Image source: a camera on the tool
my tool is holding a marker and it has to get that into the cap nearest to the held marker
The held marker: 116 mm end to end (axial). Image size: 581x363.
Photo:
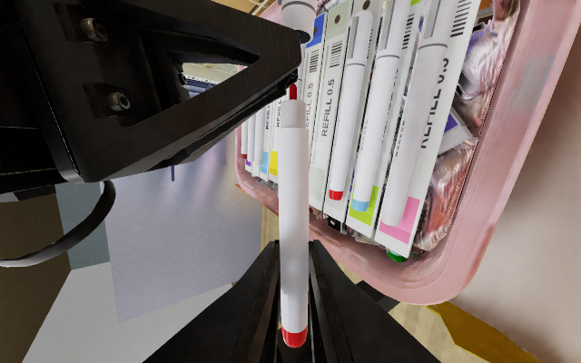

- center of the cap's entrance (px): (296, 37)
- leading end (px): (293, 83)
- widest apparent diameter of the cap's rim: 28 px
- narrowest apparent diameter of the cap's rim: 14 px
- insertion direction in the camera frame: [0.08, -0.98, -0.19]
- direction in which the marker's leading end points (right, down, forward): [-0.01, -0.99, -0.15]
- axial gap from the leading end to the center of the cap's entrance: 19.4 mm
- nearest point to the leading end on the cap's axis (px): (293, 87)
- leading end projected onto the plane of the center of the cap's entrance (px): (297, 29)
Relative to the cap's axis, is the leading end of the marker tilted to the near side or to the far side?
far side
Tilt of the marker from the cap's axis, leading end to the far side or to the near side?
far side
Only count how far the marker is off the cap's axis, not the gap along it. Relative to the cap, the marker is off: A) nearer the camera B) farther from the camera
A
